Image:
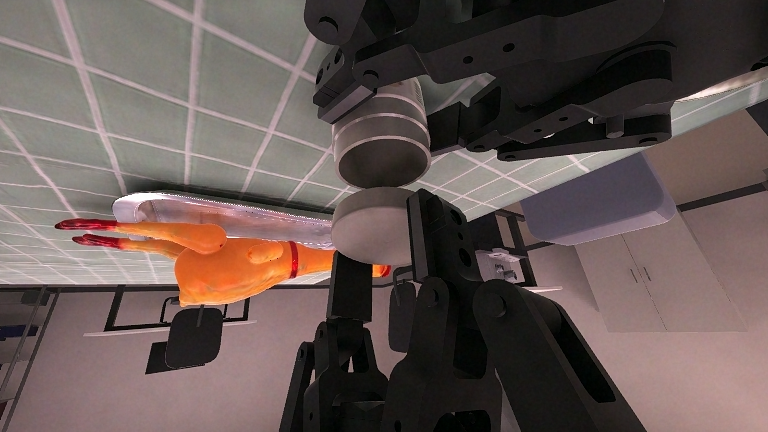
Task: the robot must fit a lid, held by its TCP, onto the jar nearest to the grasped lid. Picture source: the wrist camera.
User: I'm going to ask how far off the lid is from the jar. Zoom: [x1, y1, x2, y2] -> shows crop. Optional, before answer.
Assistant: [290, 130, 480, 320]
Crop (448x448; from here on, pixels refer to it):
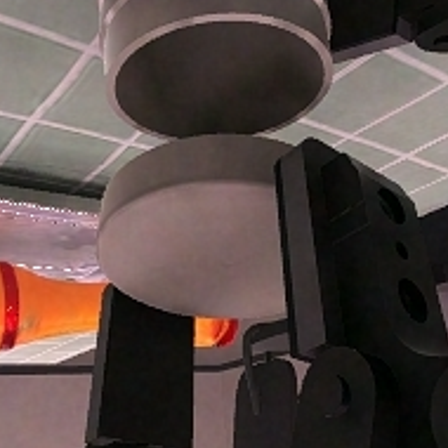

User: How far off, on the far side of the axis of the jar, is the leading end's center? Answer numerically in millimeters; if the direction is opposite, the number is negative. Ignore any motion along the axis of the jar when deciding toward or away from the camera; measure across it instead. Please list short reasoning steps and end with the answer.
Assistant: Leading end at (226, 217), jar at (220, 90)
Gap along the axis ≈ 21.5 mm
Pushed straight on, it lands at (218, 130)
Its miss has a component of 39.2 px away from the camera
Scale that way ≈ 2.41 px/mm
Offset = 39.2 / 2.41 = 16.3 mm
So: 16.3

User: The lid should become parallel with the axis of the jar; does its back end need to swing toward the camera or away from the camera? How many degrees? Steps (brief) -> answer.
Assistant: If it were straight, the lid would be seen about 69° from end-on
It's seen about 55° from end-on
Its back end leans 69 - 55 = 14° toward the camera, so its leading end points away from the camera
So: Away, 14°

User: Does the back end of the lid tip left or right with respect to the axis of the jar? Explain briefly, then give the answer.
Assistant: Leading end at (226, 217)
10 mm back along its center line: (226, 257)
If it were straight, that would be at (231, 262)
The difference has a component of 3.9 px left
At about 4.84 px/mm, that's 3.9 / 4.84 = 0.8 mm
Its back end leans asin(0.8 / 10) = 5° that way, so its leading end points right
So: Left
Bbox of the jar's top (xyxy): [104, 13, 333, 144]
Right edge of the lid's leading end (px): (351, 213)
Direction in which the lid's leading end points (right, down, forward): [0.01, -0.80, 0.59]
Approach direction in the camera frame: [-0.09, -0.92, 0.38]
